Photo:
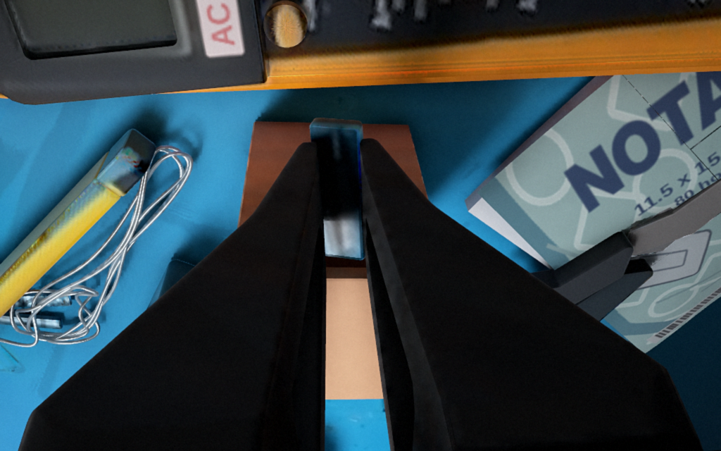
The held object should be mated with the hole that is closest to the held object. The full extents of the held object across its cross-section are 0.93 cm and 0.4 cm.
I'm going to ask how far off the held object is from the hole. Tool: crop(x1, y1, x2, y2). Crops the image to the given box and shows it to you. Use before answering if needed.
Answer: crop(270, 120, 490, 340)
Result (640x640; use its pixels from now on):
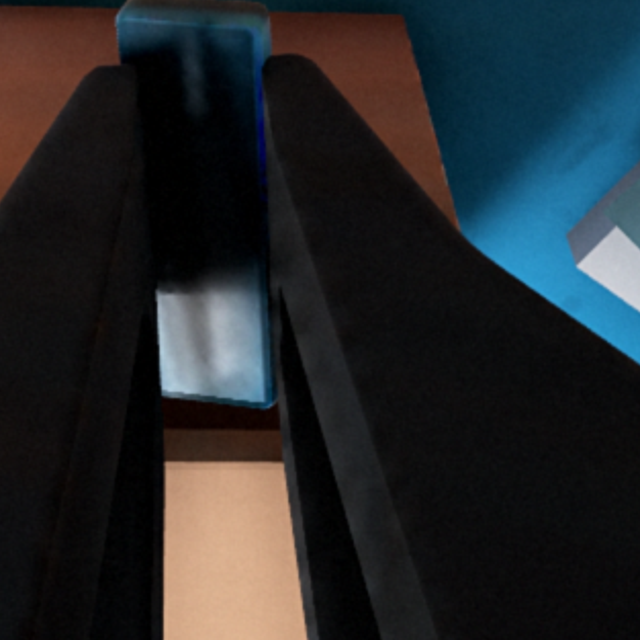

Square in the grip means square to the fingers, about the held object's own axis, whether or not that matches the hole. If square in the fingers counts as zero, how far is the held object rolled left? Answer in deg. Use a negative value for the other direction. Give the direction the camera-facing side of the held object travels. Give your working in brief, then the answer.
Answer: Across its leading end, its midline runs from [153, 382] to [282, 399]
Square in the fingers, that would run from [150, 395] to [284, 386]
So it's rolled about 18° left
Final answer: 18

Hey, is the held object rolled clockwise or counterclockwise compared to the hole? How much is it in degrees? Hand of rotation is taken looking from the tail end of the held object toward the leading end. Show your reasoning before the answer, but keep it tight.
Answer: Across its leading end, its midline runs from [153, 382] to [282, 399]
Matched to the hole, that would run from [150, 395] to [284, 386]
So it's rolled about 18° clockwise
Final answer: 18° clockwise

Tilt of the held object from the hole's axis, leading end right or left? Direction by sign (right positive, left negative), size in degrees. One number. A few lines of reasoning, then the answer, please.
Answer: Leading end at [217, 390]
20 mm back along its center line: [200, 137]
If it were straight, that would be at [230, 139]
The difference has a component of 30.0 px left
At about 15.82 px/mm, that's 30.0 / 15.82 = 1.9 mm
Its tail end leans asin(1.9 / 20) = 5° that way, so its leading end points right
Final answer: 5

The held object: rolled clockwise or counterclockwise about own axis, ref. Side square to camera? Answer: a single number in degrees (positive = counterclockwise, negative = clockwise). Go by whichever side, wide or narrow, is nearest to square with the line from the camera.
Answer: -18

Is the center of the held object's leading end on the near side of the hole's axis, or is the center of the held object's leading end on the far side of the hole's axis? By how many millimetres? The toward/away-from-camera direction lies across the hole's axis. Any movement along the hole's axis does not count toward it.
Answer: 3.0 mm to the near side

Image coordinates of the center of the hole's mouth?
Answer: [221, 396]

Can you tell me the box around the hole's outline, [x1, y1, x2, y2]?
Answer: [132, 364, 313, 430]

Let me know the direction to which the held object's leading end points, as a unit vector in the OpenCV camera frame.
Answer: [0.04, 0.82, 0.57]

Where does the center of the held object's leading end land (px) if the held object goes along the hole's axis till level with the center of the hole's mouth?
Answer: [216, 423]
